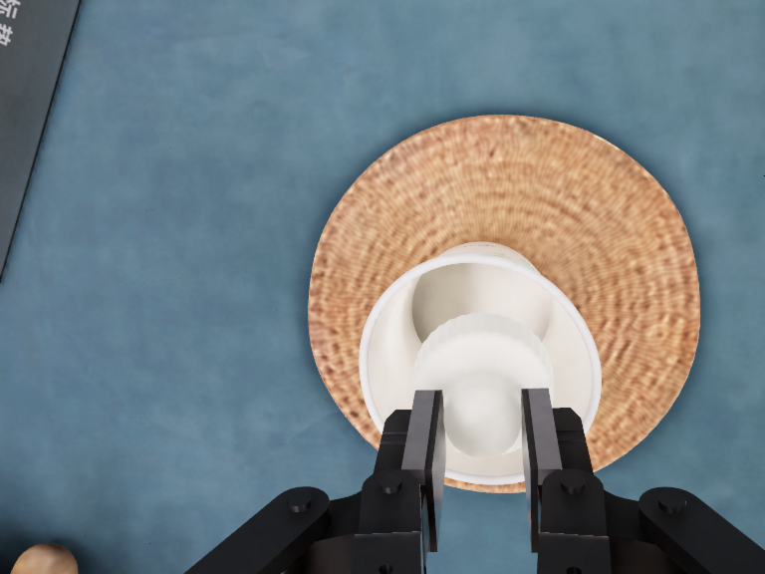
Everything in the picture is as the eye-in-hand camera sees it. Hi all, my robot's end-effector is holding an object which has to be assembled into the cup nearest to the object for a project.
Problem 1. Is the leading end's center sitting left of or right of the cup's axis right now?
right
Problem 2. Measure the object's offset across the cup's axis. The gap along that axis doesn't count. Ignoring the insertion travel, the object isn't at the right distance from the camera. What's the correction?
Move it farther from the camera.
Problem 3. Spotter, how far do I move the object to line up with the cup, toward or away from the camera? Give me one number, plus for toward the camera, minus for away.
-4.6 mm
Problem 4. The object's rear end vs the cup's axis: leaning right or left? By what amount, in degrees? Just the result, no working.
right, 1°
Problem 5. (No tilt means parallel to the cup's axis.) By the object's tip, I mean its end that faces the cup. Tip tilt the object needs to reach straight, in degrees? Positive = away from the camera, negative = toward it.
+7°
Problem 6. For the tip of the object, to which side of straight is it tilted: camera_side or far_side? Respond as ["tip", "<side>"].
["tip", "camera_side"]
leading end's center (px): (482, 375)
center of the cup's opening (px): (479, 374)
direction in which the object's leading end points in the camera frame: [0.12, -0.34, 0.93]
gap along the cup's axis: 14.2 mm
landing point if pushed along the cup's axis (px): (483, 360)
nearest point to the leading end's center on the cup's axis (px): (478, 390)
